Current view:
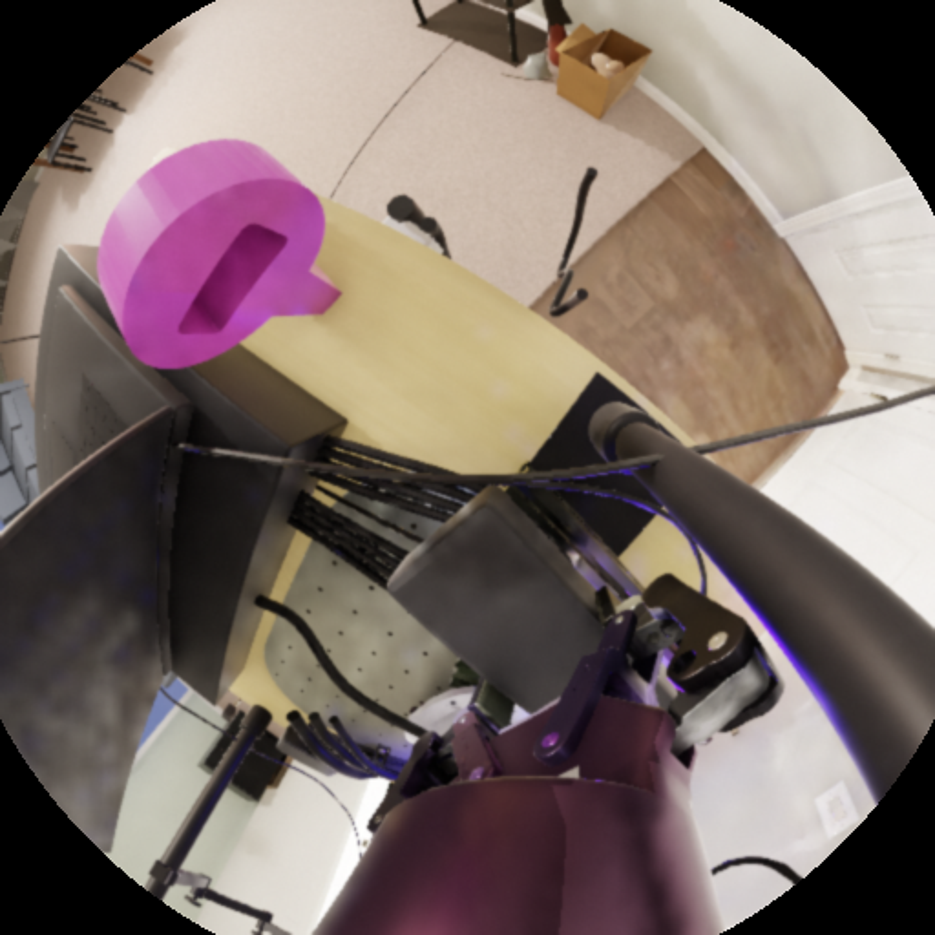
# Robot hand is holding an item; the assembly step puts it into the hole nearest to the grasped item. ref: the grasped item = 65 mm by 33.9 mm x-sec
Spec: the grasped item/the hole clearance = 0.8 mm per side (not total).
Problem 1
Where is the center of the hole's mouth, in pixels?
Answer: (231, 283)

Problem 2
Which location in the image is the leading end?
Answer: (437, 533)

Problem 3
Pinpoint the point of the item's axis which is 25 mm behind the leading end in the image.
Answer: (475, 572)

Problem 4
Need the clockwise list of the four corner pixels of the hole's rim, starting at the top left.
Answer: (248, 220), (291, 238), (220, 333), (174, 334)

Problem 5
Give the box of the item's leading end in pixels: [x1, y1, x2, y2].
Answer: [381, 480, 492, 586]

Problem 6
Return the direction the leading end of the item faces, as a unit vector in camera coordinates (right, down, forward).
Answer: [-0.68, -0.73, -0.04]

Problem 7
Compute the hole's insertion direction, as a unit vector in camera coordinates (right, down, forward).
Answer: [-0.65, -0.74, -0.15]

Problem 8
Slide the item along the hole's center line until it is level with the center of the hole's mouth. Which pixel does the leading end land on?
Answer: (227, 286)

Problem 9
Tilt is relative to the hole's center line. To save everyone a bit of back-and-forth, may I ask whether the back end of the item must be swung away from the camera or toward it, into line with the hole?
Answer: Away

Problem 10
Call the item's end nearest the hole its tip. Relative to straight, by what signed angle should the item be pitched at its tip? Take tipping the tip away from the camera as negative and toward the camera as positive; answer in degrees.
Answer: +6°

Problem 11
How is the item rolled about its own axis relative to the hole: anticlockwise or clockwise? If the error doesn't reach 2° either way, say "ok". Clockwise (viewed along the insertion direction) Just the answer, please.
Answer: ok
